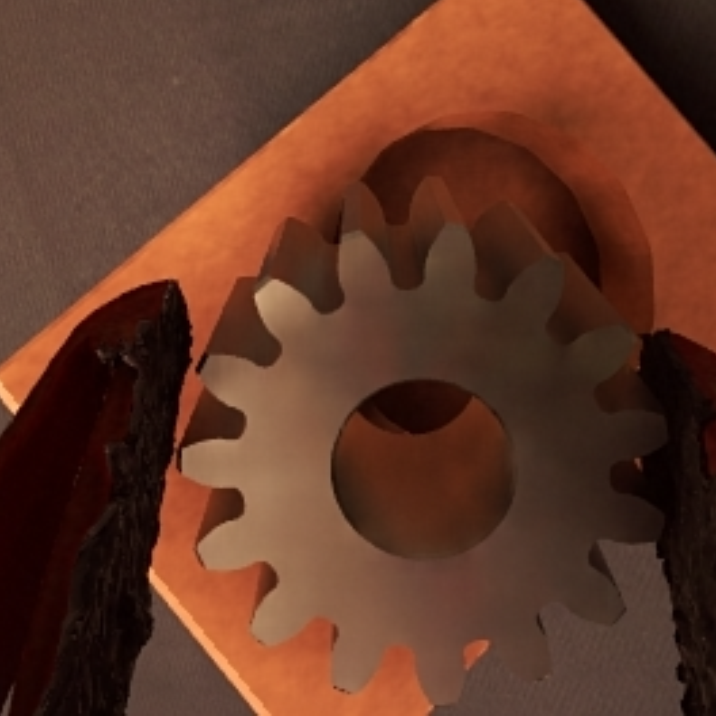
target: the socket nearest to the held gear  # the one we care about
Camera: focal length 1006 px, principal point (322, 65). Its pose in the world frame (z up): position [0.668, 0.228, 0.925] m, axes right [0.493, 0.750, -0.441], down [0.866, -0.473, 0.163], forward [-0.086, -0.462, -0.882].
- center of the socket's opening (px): (496, 280)
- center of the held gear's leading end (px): (409, 365)
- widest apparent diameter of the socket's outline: 352 px
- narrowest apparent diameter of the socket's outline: 323 px
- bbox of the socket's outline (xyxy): [327, 111, 653, 461]
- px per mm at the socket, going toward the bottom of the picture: 8.1
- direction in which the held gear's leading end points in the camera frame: [0.04, -0.06, 1.00]
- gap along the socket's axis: 11.4 mm
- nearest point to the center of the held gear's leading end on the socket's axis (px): (531, 280)
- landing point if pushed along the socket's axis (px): (383, 357)
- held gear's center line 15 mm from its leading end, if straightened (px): (451, 379)
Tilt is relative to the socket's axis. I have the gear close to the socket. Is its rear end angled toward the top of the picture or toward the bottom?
Bottom
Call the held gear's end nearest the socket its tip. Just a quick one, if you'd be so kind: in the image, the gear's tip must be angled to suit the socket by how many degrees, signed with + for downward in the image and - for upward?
+16.6°
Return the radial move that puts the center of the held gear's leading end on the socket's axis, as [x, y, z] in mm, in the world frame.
[-0.6, 12.7, -11.8]
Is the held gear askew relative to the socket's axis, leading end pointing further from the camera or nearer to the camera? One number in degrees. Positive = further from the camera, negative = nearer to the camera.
10.8
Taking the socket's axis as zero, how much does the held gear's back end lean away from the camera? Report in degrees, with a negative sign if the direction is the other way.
-10.8
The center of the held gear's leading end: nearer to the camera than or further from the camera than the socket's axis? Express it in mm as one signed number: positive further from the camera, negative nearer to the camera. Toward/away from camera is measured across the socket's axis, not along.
-13.4
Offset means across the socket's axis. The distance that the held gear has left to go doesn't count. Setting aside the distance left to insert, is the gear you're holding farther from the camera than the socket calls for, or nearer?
Nearer
